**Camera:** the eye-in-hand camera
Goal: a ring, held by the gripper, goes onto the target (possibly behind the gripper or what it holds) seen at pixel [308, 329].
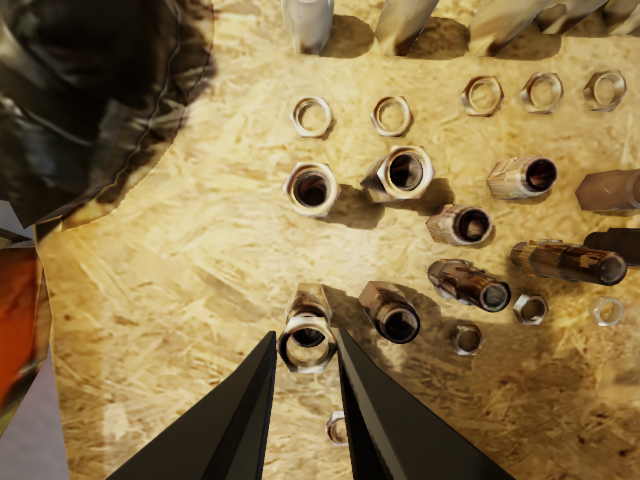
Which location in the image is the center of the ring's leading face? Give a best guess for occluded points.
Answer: (307, 342)
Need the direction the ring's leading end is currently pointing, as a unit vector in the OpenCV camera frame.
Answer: [-0.05, -0.14, 0.99]
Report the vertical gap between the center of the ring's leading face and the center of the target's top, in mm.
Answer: 16 mm
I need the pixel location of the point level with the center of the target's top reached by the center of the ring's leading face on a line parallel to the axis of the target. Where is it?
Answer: (307, 326)
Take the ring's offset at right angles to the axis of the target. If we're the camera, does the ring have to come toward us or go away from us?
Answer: away from us
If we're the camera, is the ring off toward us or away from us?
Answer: toward us
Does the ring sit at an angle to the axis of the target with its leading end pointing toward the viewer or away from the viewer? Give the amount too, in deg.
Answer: Toward, 2.9 deg
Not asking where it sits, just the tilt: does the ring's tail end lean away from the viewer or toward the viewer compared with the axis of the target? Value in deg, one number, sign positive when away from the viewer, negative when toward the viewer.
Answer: +2.9
